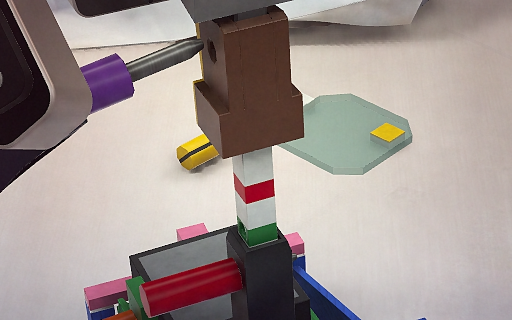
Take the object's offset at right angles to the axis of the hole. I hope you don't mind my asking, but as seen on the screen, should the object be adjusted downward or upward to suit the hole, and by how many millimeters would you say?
Downward, 3.3 mm

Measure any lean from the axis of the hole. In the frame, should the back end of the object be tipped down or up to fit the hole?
up

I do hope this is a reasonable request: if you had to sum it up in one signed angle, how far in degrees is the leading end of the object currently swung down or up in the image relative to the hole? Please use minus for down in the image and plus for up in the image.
+8.2°
